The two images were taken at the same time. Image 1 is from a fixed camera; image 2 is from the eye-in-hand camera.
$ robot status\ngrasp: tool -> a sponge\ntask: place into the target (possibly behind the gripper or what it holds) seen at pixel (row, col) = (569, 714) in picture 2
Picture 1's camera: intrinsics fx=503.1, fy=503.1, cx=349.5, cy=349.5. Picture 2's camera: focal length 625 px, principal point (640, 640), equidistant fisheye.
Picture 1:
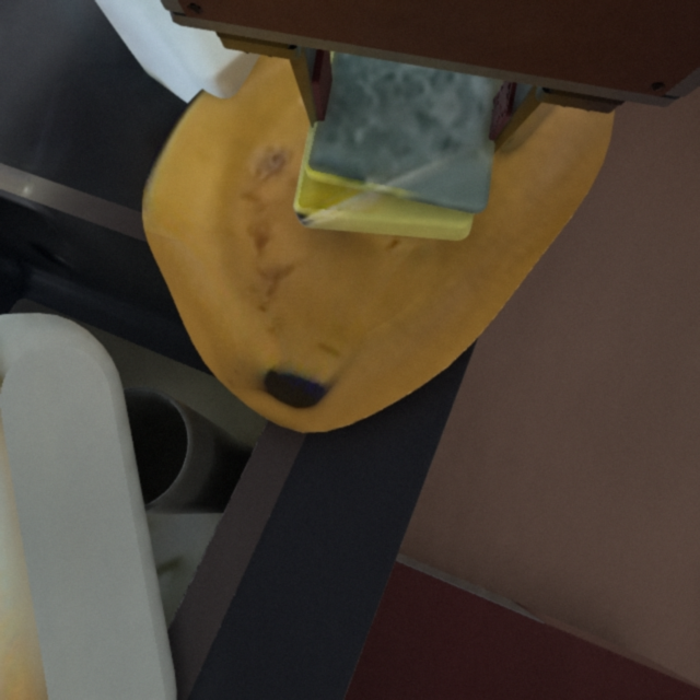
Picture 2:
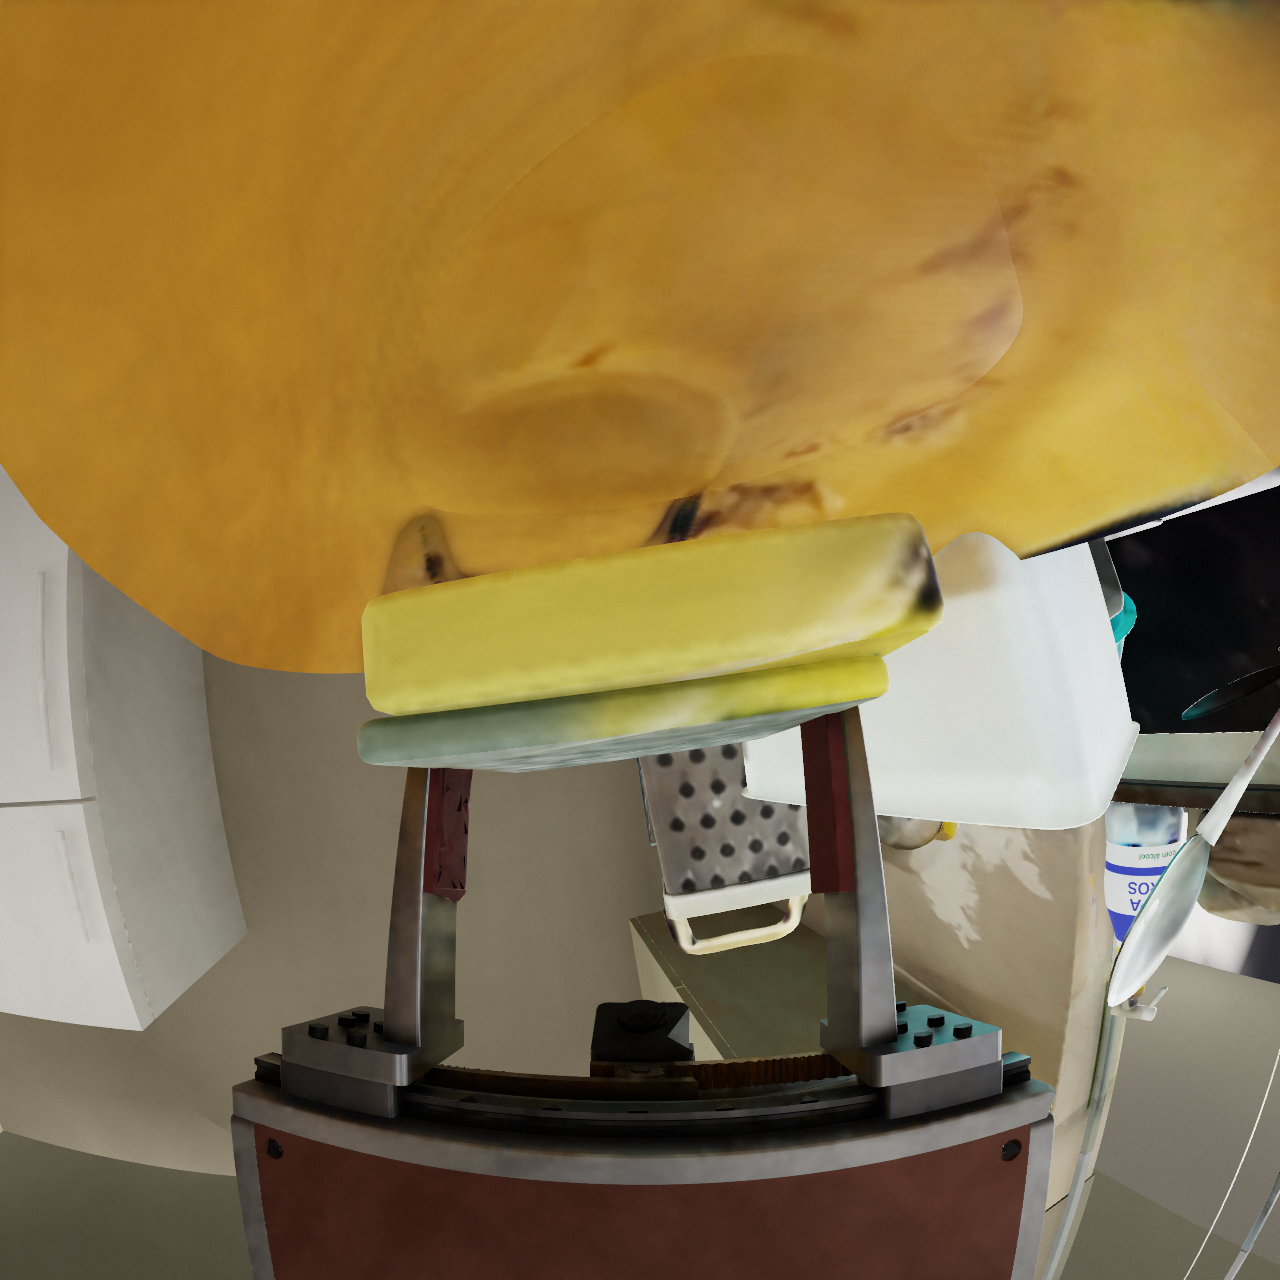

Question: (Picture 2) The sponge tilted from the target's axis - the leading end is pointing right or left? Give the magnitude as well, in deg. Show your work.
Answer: Leading end at (643, 637)
20 mm back along its center line: (657, 726)
If it were straight, that would be at (656, 726)
The difference has a component of 1.8 px right
At about 4.56 px/mm, that's 1.8 / 4.56 = 0.4 mm
Its rear end leans asin(0.4 / 20) = 1° that way, so its leading end points left
Final answer: 1° left
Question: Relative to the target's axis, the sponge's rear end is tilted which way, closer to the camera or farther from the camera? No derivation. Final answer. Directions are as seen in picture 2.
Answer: closer
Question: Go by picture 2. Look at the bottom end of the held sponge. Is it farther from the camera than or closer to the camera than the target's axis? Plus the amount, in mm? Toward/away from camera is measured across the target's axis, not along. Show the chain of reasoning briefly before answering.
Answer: Picture 2: leading end at (643, 637), target at (714, 569)
Picture 1: leading end at (400, 124), target at (365, 161)
Let g be the gap along the axis, d the offset away from picture 2's camera, and s the offset to the right in picture 2
s ≈ -17.0 mm
In picture 2 it looks 12.2 mm out along the axis: 0.99 g + 0.17 d + 0.01 s = 12.2
In picture 1 it looks 15.4 mm out along the axis: 0.64 g + 0.76 d + 0.13 s = 15.4
Solving: g = 10.0 mm, d = 14.8 mm
Final answer: 14.8 mm farther
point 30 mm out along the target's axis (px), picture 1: (361, 116)
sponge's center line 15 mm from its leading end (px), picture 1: (400, 104)
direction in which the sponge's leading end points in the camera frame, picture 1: [0.12, 0.20, 0.97]
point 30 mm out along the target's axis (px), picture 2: (737, 718)
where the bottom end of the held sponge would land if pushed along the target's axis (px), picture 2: (636, 592)
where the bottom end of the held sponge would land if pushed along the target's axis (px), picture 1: (400, 139)
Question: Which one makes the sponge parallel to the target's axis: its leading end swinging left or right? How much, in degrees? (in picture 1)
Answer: 2° left
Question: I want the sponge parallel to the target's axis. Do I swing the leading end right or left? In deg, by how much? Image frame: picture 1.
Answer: 2° left
